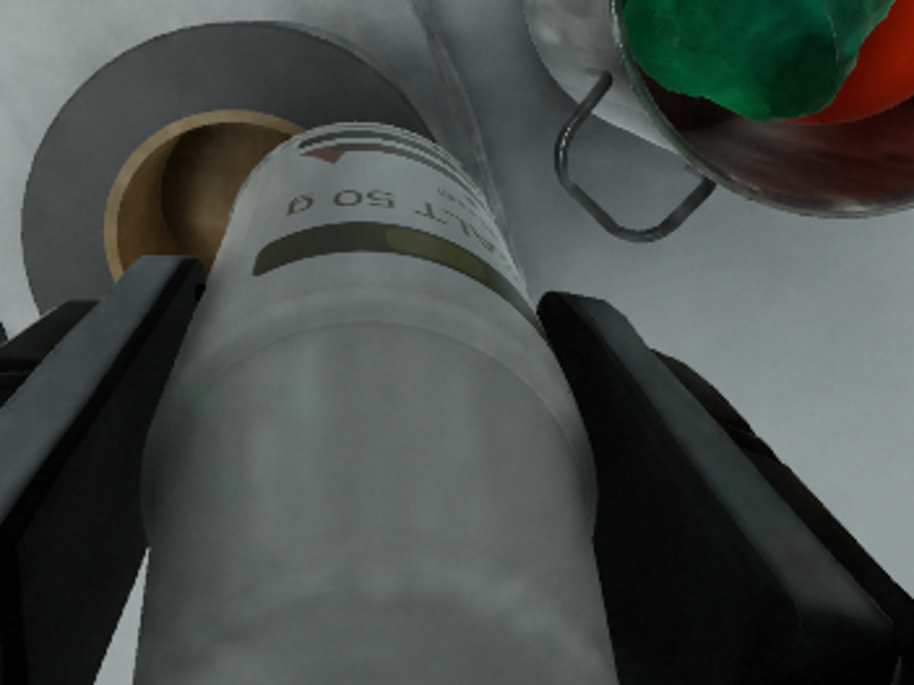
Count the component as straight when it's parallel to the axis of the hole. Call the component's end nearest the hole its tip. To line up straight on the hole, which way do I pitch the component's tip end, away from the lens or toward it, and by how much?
Away from the lens, 3°
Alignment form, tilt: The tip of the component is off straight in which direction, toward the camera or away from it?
The tip is off straight by 3° toward the camera.
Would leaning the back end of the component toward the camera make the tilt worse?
No
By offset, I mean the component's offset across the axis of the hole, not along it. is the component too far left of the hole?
no
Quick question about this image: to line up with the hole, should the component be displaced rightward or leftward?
It should be displaced leftward.
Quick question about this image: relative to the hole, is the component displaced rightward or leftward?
It's displaced rightward.
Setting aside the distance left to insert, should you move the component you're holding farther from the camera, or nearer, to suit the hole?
Farther
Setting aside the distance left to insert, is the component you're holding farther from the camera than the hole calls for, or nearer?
Nearer
